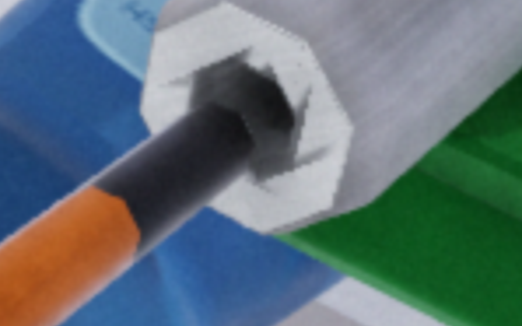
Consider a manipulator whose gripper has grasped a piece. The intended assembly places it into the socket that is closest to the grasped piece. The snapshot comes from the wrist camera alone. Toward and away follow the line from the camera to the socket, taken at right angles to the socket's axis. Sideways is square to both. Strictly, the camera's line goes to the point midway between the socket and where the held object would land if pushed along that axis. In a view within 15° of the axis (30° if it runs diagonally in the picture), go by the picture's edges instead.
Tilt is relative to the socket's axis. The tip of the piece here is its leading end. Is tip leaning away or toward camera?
away
